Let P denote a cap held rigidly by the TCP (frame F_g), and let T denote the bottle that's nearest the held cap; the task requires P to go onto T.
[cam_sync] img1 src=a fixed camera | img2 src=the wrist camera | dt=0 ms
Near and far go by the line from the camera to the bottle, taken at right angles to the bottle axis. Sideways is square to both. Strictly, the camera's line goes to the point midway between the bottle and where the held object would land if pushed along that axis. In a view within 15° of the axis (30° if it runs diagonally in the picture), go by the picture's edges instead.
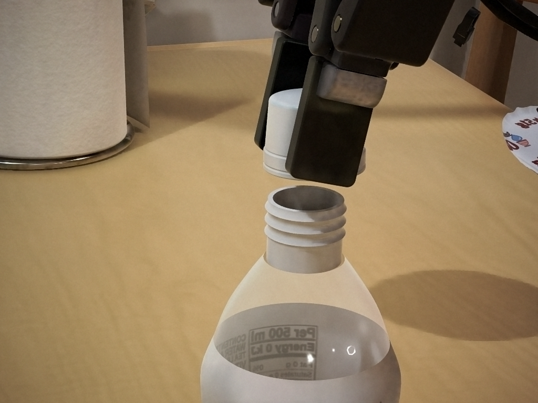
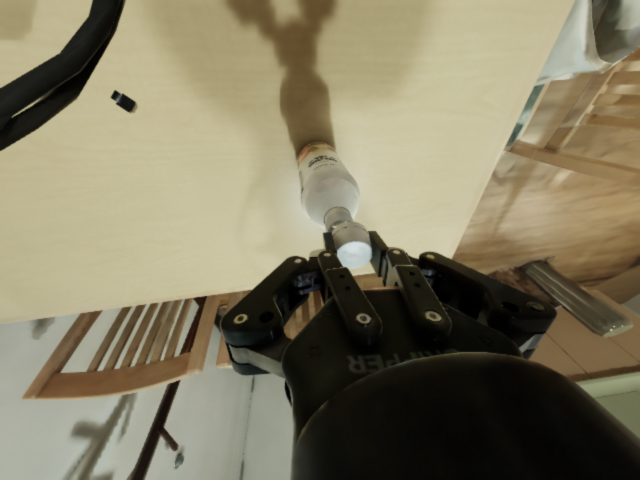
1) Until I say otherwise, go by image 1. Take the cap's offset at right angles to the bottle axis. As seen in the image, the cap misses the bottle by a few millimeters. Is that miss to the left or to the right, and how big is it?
To the right, 2.4 mm
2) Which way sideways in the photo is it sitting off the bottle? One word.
right
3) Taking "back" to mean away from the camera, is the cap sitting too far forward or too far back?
too far forward
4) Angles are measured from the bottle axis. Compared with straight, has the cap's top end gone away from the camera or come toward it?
Away
